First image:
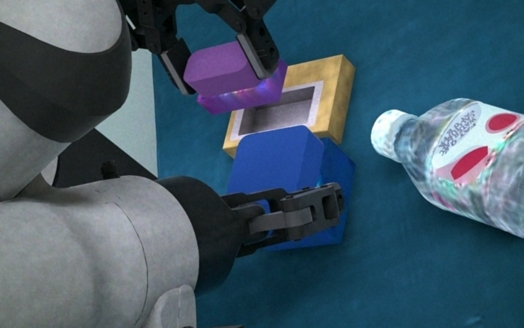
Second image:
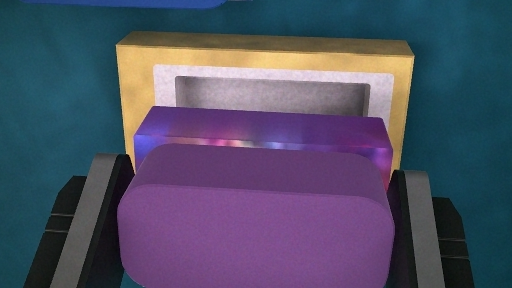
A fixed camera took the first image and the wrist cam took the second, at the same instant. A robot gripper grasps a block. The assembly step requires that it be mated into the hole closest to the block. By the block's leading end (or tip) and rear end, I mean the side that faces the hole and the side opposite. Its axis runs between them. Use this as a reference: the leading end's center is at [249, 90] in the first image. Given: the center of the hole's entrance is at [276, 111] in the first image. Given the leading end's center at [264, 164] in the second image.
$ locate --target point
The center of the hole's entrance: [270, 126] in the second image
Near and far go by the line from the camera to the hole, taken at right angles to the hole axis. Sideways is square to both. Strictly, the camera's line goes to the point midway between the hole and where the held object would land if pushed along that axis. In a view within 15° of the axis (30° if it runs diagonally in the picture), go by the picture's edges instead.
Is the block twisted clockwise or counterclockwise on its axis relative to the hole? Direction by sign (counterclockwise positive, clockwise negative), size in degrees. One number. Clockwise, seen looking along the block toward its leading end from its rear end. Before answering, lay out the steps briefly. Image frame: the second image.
Across its leading end, its midline runs from [153, 157] to [377, 170]
Matched to the hole, that would run from [153, 159] to [377, 169]
So it's rolled about 1° clockwise
So: -1

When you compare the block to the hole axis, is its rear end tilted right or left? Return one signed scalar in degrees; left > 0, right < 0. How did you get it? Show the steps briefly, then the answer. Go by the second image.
Leading end at [264, 164]
30 mm back along its center line: [256, 223]
If it were straight, that would be at [253, 223]
The difference has a component of 2.6 px right
At about 4.39 px/mm, that's 2.6 / 4.39 = 0.6 mm
Its rear end leans asin(0.6 / 30) = 1° that way, so its leading end points left
So: -1

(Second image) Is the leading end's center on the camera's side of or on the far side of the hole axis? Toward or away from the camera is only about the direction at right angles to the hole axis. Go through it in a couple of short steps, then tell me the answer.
The second image: leading end at [264, 164], hole at [270, 126]
The first image: leading end at [249, 90], hole at [276, 111]
Let g be the gap along the axis, d the offset away from the second image's camera, and s the offset to the right in the second image
s ≈ 0.2 mm
In the second image it looks 10.7 mm out along the axis: 0.4 g + 0.92 d = 10.7
In the first image it looks 24.2 mm out along the axis: 0.76 g + 0.37 d + 0.54 s = 24.2
Solving: g = 33.0 mm, d = -2.7 mm
So: Camera's side
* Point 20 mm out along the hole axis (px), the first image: [260, 96]
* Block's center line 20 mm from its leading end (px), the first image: [233, 75]
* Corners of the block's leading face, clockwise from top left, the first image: [220, 79], [288, 64], [279, 101], [211, 115]
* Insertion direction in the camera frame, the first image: [0.56, 0.49, 0.67]
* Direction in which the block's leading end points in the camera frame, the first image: [0.57, 0.49, 0.66]
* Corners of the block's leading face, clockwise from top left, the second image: [150, 105], [384, 117], [370, 219], [155, 206]
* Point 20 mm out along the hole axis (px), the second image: [265, 152]
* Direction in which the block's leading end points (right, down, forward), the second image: [0.07, -0.42, 0.91]
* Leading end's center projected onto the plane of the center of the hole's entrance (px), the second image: [272, 118]
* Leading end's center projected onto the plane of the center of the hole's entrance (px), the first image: [274, 114]
